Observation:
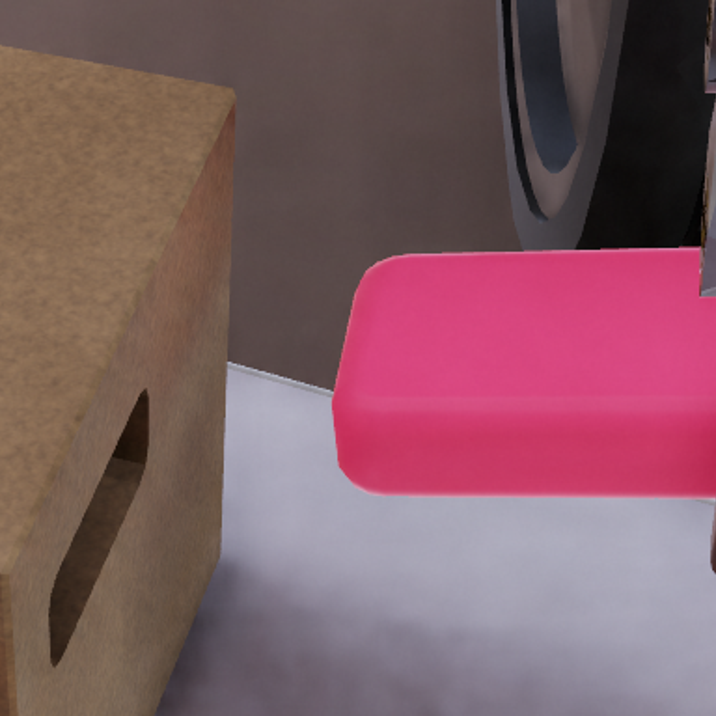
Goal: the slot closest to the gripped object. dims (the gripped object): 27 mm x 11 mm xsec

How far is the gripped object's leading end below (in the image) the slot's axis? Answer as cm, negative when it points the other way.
-1.92

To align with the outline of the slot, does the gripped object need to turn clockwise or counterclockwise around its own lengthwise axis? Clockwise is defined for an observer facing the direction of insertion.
counterclockwise

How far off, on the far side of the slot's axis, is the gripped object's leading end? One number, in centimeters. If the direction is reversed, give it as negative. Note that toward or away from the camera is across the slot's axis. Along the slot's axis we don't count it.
1.53

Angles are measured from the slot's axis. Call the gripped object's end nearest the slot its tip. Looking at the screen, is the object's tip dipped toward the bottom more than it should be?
Yes
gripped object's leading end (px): (345, 373)
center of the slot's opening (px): (100, 526)
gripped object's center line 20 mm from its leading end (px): (560, 371)
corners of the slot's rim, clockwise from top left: (148, 375), (148, 465), (51, 680), (47, 593)
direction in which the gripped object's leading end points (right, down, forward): [-0.94, -0.02, 0.33]

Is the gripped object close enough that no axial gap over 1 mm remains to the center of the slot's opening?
no
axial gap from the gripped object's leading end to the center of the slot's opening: 1.65 cm
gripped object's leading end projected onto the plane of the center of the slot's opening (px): (181, 337)
